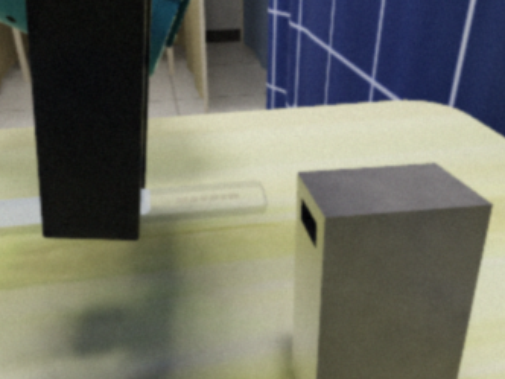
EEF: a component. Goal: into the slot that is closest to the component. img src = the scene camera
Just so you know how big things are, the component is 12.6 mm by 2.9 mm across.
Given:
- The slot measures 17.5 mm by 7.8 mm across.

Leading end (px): (264, 195)
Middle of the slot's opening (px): (308, 221)
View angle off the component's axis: 82 degrees
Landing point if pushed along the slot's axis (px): (305, 192)

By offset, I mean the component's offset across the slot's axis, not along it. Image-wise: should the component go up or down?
Down

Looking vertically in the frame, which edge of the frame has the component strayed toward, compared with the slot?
The top edge

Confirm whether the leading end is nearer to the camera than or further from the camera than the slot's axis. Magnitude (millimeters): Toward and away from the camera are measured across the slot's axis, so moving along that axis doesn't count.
Further, 0.9 mm

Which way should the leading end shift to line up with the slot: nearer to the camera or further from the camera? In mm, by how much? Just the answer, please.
Nearer, 0.9 mm

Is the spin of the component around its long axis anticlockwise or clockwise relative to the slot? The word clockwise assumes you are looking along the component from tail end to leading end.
Clockwise

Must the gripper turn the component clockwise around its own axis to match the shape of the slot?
No

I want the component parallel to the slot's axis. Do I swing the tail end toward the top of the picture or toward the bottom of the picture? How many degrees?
Up, 1 degree

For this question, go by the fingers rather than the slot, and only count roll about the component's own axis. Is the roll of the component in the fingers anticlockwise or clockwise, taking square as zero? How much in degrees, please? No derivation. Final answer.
Clockwise, 14 degrees
